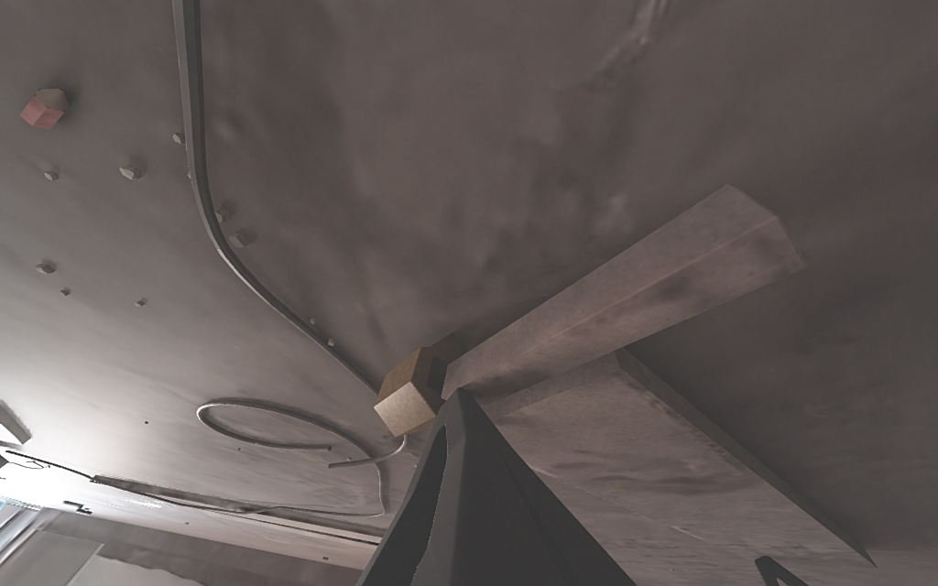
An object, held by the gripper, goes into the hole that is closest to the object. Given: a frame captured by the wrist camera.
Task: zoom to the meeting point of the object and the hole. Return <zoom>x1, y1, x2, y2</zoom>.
<zoom>360, 270, 560, 470</zoom>
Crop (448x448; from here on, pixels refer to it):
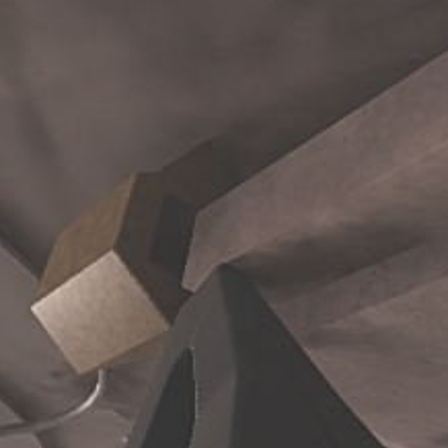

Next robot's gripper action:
Move the object 7.3 mm up in the image and 4.0 mm away from the camera. Then push it straight in.

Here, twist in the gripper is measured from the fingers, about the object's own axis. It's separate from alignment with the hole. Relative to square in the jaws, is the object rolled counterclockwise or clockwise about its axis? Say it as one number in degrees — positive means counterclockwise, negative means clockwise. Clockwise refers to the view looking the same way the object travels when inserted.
1
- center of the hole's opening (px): [189, 241]
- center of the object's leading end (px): [222, 264]
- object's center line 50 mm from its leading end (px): [426, 155]
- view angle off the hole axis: 41°
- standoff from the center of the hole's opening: 9.8 mm
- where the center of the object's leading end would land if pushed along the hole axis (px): [193, 281]
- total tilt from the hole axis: 2°
